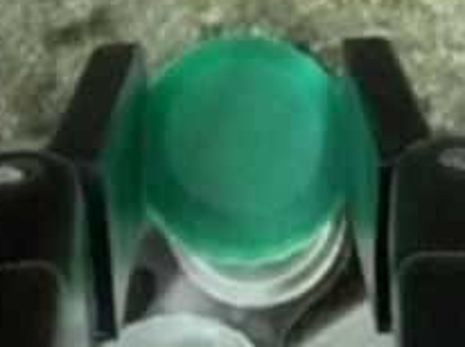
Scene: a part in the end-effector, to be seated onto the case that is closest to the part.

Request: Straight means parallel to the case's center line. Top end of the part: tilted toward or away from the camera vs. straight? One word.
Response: toward
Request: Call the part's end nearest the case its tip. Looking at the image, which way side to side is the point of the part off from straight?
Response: Left
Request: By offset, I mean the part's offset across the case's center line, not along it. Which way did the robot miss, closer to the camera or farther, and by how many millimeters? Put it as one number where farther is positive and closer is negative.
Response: +5.8 mm
